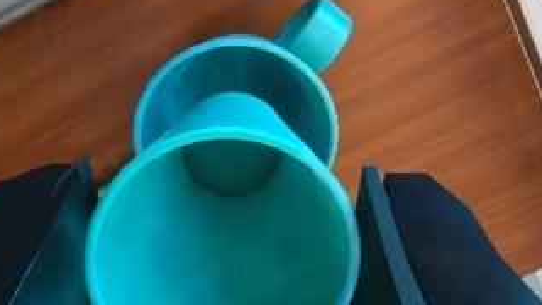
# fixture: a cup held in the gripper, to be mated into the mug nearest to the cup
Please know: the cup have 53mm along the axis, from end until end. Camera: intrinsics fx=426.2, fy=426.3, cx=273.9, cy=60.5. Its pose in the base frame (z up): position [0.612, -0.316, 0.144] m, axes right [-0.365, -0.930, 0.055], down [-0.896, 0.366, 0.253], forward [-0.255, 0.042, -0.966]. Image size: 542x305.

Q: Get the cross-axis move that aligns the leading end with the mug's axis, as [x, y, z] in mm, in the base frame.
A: [-0.9, -0.7, 0.0]
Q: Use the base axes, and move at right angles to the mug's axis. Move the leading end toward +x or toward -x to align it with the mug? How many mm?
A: -x, 0.9 mm
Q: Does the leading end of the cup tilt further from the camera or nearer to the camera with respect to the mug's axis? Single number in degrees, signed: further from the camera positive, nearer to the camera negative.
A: +7
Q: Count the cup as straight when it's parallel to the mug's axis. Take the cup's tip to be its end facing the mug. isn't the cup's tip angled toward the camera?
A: no
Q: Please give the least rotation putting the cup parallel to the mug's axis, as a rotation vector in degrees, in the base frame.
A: [-4, -6, 0]
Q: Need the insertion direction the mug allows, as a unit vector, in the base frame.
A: [0.00, 0.00, -1.00]
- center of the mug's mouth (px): [236, 139]
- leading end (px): [232, 145]
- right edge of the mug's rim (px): [331, 145]
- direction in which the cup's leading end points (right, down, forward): [-0.08, -0.14, 0.99]
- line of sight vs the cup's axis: 19 deg
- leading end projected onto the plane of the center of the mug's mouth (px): [233, 138]
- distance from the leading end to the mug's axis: 1.2 mm
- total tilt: 7 deg
